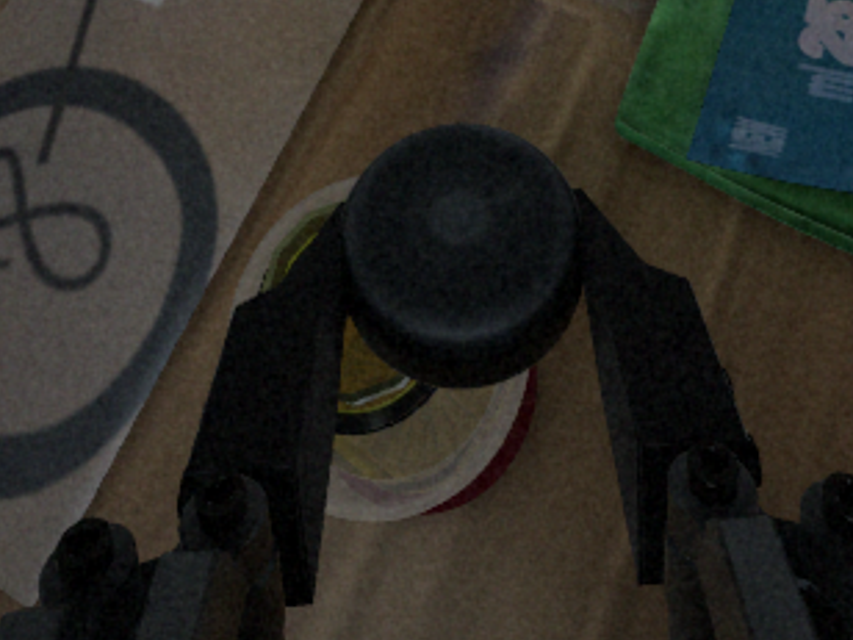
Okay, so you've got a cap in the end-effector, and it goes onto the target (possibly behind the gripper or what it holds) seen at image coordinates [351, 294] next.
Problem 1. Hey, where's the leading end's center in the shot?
(462, 260)
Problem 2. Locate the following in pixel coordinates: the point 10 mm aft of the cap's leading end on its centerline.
(460, 228)
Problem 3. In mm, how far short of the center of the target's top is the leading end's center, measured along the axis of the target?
Unclear when looking along the axis: probably 18 to 38 mm. A side view would help.
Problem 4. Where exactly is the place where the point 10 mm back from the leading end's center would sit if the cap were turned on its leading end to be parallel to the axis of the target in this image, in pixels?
(461, 249)
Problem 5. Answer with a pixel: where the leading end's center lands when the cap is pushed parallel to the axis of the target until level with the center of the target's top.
(465, 281)
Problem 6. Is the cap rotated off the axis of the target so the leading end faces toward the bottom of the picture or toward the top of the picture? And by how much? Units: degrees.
down, 19.4°
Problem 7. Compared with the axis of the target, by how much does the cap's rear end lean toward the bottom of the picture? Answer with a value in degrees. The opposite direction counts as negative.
-19.4
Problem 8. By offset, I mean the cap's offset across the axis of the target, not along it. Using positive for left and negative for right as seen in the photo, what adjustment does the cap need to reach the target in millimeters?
+21.7 mm
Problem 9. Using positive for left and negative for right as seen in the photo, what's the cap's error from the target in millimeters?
-21.7 mm
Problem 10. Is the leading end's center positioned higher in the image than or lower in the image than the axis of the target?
higher
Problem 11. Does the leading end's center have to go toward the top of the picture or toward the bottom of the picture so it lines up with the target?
down
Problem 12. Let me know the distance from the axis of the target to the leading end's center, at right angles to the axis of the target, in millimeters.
21.8 mm
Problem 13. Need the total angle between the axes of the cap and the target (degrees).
19.5°
